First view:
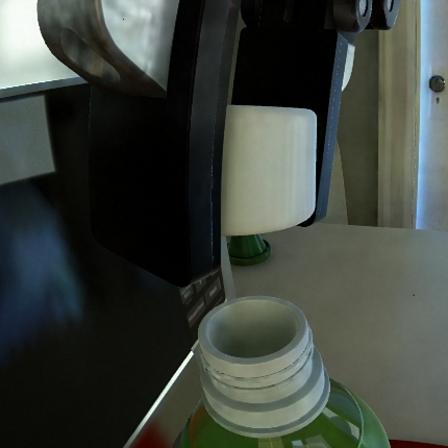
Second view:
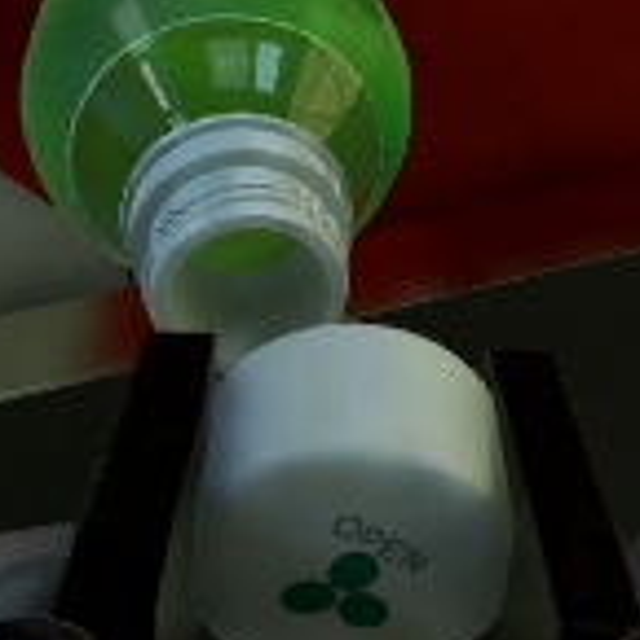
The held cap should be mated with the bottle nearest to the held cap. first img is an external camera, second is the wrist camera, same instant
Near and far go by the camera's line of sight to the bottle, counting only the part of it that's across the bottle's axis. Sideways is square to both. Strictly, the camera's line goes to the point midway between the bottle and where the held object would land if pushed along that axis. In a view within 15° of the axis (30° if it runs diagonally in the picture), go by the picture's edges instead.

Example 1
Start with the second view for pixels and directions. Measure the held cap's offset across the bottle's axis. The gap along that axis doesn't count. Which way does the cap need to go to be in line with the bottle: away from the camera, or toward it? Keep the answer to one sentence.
It needs to go away from the camera.
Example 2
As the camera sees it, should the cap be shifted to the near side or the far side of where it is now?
the far side
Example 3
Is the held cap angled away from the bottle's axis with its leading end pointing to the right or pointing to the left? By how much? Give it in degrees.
Right, 10°
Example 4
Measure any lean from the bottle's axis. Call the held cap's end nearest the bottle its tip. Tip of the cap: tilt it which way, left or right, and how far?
10° to the left
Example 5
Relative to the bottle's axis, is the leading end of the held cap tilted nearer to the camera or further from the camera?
Further
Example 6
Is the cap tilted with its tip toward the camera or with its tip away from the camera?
It's tilted 2° with its tip away from the camera.
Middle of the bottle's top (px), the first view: (251, 326)
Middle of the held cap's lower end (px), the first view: (226, 211)
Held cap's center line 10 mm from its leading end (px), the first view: (225, 151)
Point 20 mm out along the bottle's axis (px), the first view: (238, 248)
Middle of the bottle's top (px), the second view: (250, 299)
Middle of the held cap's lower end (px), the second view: (351, 438)
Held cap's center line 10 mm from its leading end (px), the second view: (350, 512)
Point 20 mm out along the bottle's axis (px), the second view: (265, 402)
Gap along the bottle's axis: 31.8 mm
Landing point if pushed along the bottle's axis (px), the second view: (309, 266)
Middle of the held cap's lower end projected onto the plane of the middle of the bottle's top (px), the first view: (251, 352)
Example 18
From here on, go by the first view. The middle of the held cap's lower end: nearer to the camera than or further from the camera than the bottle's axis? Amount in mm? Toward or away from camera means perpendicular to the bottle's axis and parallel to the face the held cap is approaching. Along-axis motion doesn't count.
Nearer, 8.7 mm
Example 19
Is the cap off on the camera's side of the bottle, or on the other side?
the camera's side
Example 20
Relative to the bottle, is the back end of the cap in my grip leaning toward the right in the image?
Yes
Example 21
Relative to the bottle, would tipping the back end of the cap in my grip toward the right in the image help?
No
